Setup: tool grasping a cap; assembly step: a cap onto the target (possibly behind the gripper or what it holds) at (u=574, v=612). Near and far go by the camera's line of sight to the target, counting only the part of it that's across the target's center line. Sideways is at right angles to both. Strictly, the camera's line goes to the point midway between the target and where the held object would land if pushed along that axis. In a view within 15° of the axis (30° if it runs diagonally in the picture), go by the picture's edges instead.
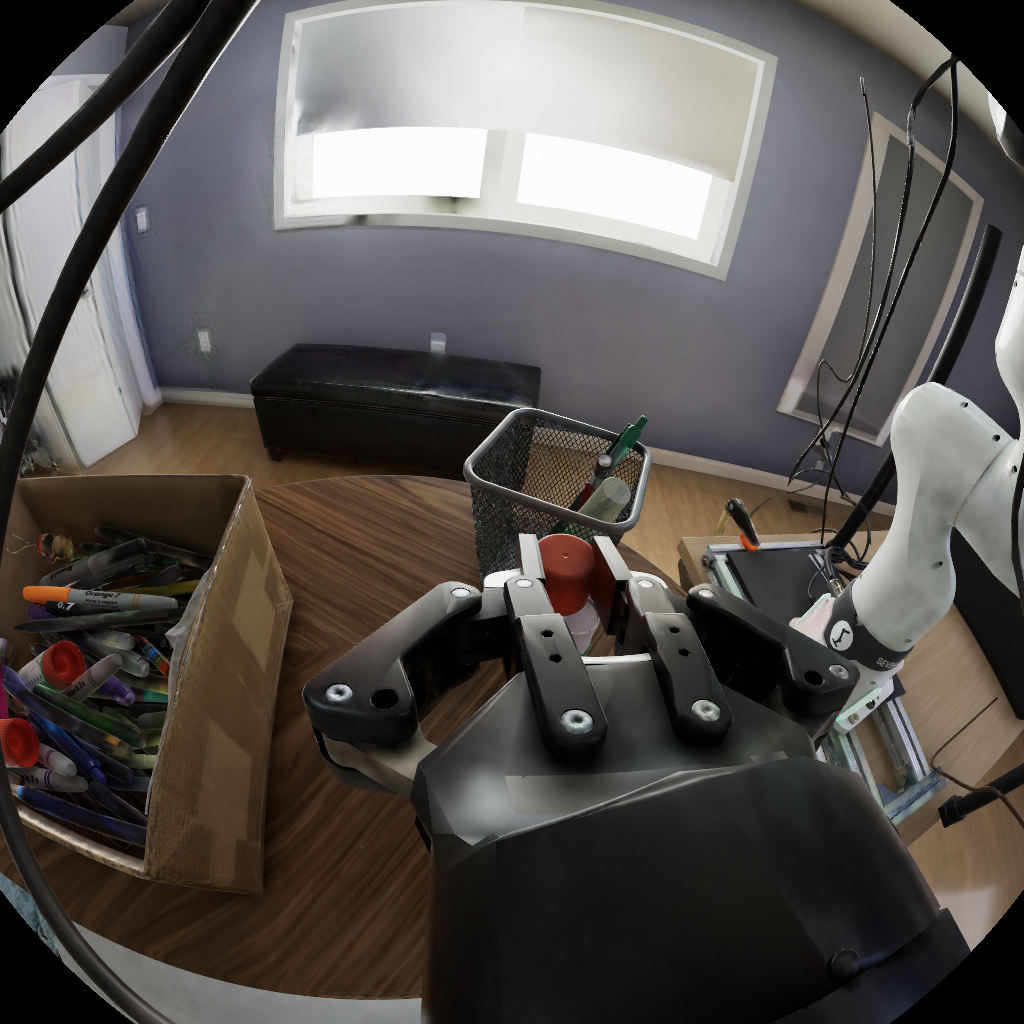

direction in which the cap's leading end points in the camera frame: [-0.07, 0.77, 0.64]
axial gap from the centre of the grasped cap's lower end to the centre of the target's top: 12.2 mm
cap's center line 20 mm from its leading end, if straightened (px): (568, 559)
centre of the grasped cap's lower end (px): (557, 591)
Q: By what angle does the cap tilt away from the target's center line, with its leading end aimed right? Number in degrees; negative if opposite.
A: 4
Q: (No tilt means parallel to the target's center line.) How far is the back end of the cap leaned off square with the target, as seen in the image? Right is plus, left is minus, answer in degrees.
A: -4°
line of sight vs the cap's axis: 41°
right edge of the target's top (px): (599, 621)
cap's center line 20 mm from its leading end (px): (564, 557)
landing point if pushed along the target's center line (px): (551, 608)
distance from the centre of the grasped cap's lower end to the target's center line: 10.6 mm
